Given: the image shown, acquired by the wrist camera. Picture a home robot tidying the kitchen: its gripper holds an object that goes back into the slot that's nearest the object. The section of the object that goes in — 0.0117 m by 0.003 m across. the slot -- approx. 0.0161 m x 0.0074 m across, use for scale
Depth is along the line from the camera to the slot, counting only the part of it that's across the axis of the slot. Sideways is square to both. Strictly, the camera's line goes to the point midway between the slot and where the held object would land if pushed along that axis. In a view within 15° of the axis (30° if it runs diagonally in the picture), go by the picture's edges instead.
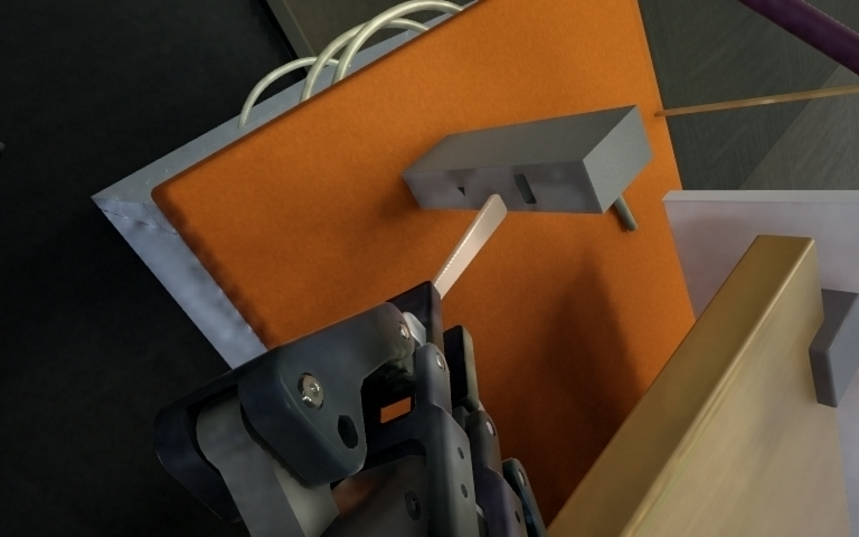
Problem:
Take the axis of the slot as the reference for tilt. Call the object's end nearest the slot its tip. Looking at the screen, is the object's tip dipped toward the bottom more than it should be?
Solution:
No
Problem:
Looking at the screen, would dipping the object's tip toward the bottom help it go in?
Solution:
Yes
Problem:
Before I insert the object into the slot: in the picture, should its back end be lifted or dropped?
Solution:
Lifted
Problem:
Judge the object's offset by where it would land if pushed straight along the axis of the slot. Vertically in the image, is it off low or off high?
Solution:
High
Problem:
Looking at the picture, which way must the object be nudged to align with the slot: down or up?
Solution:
Down
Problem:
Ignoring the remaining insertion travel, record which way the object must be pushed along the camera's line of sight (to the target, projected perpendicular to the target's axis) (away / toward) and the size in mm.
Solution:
Toward, 3.1 mm
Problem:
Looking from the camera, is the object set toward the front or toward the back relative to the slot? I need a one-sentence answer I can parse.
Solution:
It is set toward the back.
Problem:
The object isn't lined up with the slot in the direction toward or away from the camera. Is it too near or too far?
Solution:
Too far
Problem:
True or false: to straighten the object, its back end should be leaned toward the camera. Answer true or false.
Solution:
false
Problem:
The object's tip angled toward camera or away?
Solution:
away
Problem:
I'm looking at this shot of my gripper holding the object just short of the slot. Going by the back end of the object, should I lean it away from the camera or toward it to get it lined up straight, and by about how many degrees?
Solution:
Away from the camera, 9°
